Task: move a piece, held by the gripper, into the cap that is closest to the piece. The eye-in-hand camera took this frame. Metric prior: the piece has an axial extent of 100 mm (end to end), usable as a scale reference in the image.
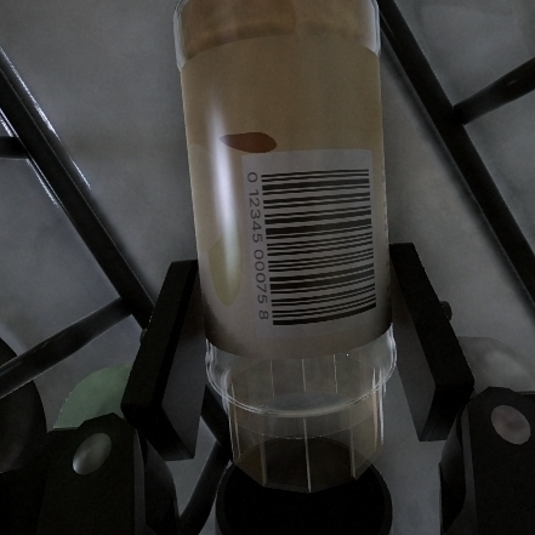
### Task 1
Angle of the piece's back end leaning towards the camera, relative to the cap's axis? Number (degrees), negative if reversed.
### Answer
1

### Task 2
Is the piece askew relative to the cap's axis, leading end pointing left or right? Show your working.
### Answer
Leading end at (306, 430)
50 mm back along its center line: (292, 232)
If it were straight, that would be at (312, 232)
The difference has a component of 19.5 px left
At about 4.18 px/mm, that's 19.5 / 4.18 = 4.7 mm
Its back end leans asin(4.7 / 50) = 5° that way, so its leading end points right
=> Right

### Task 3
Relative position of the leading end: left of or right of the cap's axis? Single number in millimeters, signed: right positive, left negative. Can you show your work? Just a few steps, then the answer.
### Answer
Leading end at (306, 430), cap at (304, 489)
Gap along the axis ≈ 15.6 mm
Pushed straight in, it lands at (305, 489)
Its miss has a component of 1.3 px right
Scale that way ≈ 3.95 px/mm
Offset = 1.3 / 3.95 = 0.3 mm
=> 0.3

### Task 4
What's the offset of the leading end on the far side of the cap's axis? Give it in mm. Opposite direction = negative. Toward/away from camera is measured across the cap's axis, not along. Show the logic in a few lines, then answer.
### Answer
Leading end at (306, 430), cap at (304, 489)
Gap along the axis ≈ 15.6 mm
Pushed straight in, it lands at (305, 489)
Its miss has a component of 0.5 px away from the camera
Scale that way ≈ 3.16 px/mm
Offset = 0.5 / 3.16 = 0.2 mm
=> 0.2
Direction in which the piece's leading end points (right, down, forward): [0.07, 0.99, 0.09]
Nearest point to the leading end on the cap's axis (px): (305, 431)
